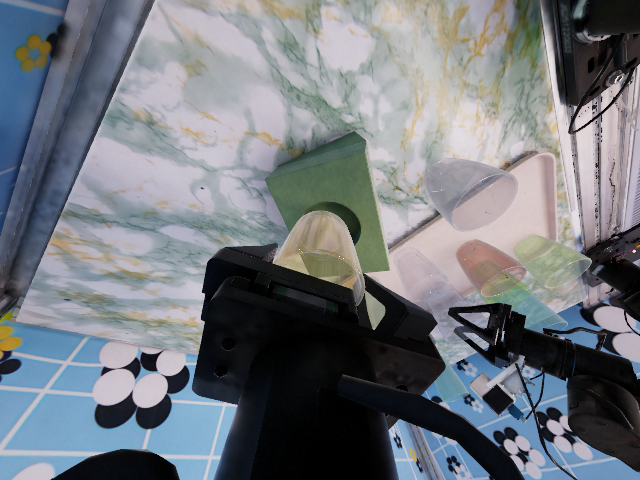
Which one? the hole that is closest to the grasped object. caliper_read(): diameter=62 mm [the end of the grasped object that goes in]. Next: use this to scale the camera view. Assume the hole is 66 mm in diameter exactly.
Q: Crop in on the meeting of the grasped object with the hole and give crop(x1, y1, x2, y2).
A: crop(230, 170, 380, 320)
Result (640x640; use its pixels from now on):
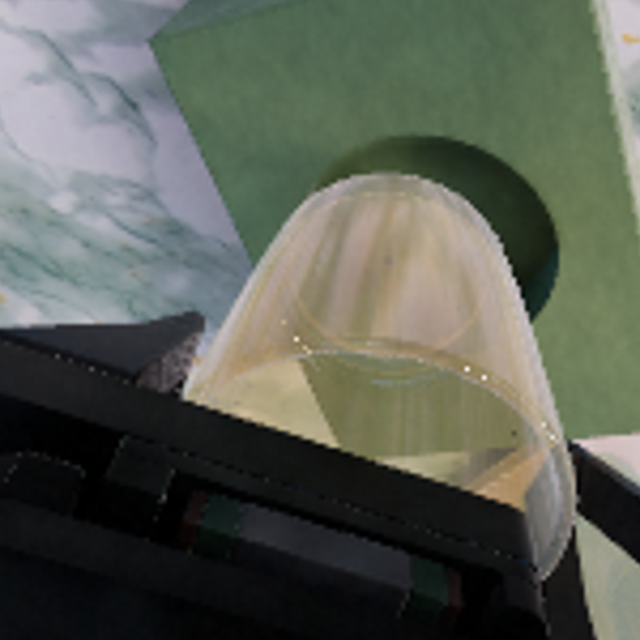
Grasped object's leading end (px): (389, 271)
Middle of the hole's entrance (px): (425, 254)
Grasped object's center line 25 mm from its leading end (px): (383, 331)
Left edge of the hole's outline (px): (300, 215)
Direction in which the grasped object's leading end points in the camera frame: [0.06, -0.56, 0.82]
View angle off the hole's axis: 35°
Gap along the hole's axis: 10 mm
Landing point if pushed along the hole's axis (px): (396, 249)
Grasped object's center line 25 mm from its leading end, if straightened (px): (368, 333)
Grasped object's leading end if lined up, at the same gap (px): (419, 276)

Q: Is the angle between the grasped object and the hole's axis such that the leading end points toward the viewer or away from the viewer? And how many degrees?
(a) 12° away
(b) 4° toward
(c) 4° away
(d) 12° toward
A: c

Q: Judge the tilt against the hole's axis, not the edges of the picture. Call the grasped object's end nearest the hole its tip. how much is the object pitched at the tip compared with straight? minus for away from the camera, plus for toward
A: -4°

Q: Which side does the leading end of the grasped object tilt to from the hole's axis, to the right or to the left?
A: Left

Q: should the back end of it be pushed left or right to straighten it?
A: left
